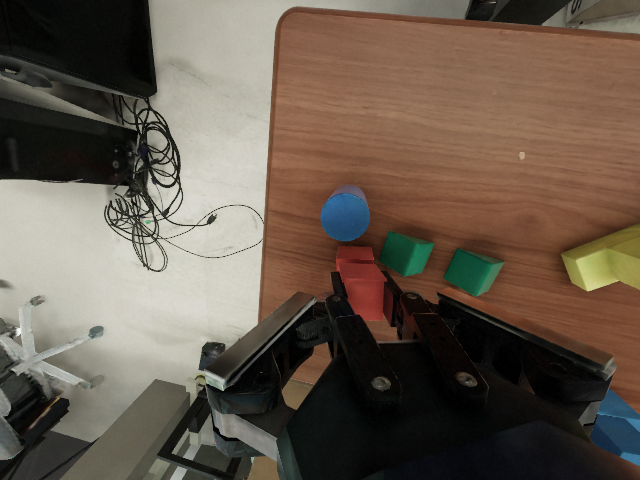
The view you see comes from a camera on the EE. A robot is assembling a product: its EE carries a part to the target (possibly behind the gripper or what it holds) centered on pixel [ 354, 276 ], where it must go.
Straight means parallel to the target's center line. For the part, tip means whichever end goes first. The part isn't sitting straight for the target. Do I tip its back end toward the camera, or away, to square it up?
Away
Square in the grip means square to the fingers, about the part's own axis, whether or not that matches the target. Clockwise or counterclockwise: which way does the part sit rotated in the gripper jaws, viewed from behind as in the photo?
Clockwise
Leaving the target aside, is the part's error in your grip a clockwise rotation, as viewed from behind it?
Yes
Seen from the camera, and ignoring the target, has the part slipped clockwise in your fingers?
Yes
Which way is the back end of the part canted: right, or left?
It's canted right.
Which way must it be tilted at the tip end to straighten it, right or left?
right
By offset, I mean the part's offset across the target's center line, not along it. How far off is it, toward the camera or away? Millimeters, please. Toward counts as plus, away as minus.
-1.4 mm
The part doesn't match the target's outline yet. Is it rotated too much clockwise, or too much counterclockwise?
It's rotated too much clockwise.
